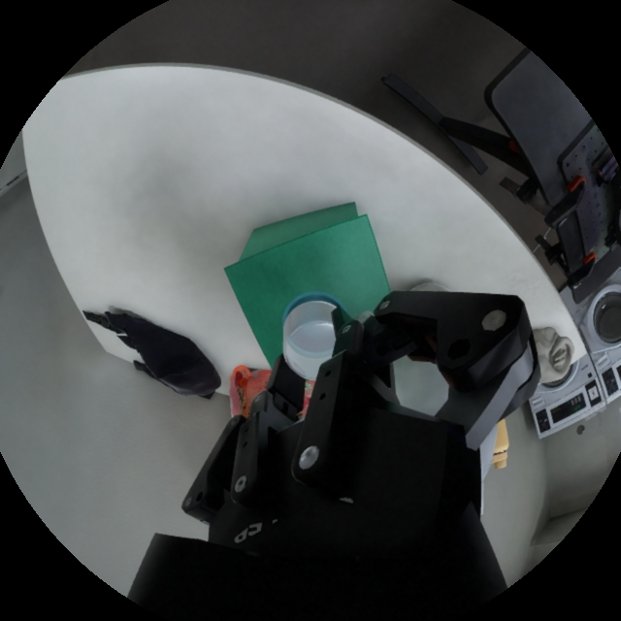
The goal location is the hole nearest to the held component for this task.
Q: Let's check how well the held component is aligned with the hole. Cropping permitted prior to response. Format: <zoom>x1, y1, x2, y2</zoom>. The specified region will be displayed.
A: <zoom>240, 260, 380, 400</zoom>
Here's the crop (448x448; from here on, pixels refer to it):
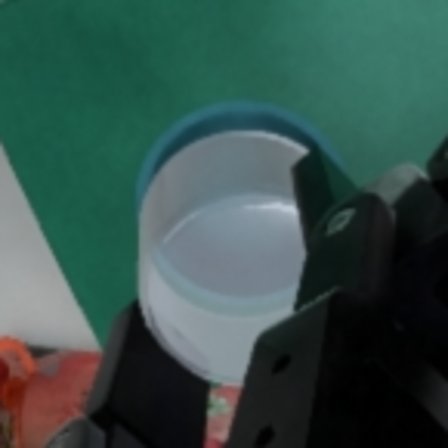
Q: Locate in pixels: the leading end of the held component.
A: (244, 231)
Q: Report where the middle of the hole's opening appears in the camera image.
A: (243, 209)
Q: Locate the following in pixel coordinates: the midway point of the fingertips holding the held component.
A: (249, 265)
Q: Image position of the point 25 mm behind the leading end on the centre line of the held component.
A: (252, 293)
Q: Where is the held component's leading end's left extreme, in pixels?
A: (137, 233)
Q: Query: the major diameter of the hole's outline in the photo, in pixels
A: 196 px
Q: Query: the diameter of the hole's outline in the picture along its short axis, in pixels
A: 184 px
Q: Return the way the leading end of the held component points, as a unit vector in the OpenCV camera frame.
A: [-0.04, -0.38, 0.93]
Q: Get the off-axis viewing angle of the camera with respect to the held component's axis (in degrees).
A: 28°
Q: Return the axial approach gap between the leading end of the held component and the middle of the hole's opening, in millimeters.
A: 16.6 mm
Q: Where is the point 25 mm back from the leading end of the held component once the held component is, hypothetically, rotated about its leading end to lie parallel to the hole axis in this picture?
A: (243, 288)
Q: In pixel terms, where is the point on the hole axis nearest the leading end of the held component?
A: (243, 239)
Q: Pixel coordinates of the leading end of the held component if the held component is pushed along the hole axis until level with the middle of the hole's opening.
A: (244, 201)
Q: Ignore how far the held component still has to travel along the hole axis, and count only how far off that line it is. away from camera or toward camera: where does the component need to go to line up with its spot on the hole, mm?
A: away from camera, 2.0 mm
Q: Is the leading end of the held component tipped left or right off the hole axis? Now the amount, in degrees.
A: Left, 4°
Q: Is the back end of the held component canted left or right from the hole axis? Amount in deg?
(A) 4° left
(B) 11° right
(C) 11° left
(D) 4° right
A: D
